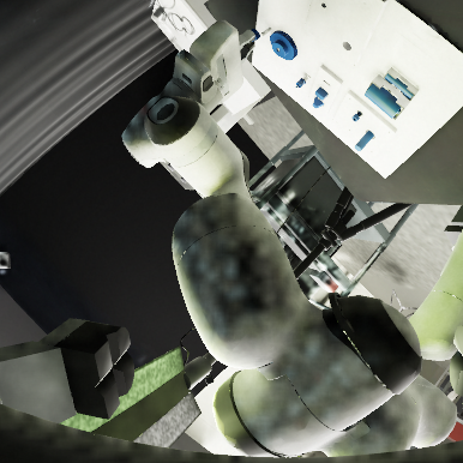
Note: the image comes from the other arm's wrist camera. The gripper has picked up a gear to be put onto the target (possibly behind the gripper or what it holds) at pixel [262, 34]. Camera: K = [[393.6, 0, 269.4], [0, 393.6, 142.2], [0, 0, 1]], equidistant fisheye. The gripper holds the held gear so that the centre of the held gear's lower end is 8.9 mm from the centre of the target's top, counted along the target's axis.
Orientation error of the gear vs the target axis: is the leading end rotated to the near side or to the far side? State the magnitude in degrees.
Hard to tell from this view: somewhere between 19° to the near side and 9° to the far side. I'd look again from closer, or from another side.
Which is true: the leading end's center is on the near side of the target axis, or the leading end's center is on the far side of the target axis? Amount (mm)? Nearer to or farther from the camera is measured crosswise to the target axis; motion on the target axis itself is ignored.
Hard to tell from this view: probably between 11 mm to the near side and 7 mm to the far side. A closer look or another angle would help.
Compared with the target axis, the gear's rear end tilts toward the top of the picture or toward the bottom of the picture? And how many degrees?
Can't tell exactly from this view: somewhere between 17° up and 12° down. I'd look again from closer, or from another side.
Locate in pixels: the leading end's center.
(256, 32)
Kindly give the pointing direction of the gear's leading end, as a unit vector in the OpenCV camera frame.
[0.68, -0.70, 0.23]
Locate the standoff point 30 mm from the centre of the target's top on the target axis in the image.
(251, 43)
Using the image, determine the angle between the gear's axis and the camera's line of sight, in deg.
67°
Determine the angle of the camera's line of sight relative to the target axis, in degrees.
59°
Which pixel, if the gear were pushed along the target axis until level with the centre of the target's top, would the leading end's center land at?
(259, 30)
